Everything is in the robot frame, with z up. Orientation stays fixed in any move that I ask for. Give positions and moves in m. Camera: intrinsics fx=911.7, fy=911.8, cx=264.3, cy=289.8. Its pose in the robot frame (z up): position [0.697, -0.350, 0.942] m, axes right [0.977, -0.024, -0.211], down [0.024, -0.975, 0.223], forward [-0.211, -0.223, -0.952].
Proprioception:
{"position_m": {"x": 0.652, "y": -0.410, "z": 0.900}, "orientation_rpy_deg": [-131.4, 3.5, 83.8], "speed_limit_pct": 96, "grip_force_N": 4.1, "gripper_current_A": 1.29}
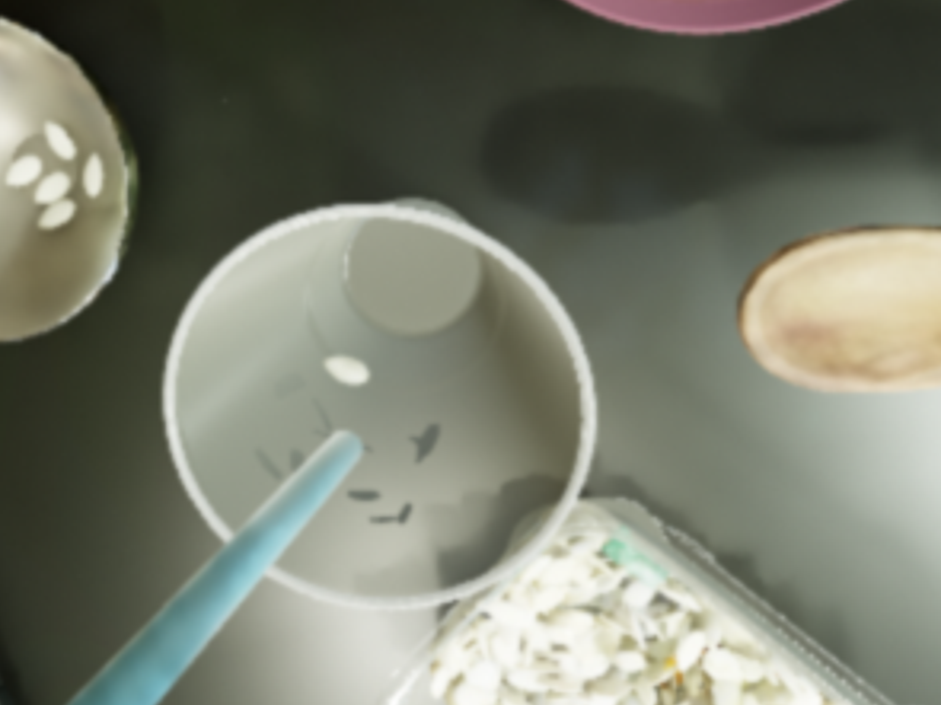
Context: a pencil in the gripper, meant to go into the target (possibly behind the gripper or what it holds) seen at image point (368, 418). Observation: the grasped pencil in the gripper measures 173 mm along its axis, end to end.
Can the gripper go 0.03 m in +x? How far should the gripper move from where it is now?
{"x": 0.030, "y": 0.000, "z": 0.000}
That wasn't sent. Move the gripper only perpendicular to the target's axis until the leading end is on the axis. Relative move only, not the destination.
{"x": 0.001, "y": -0.005, "z": 0.000}
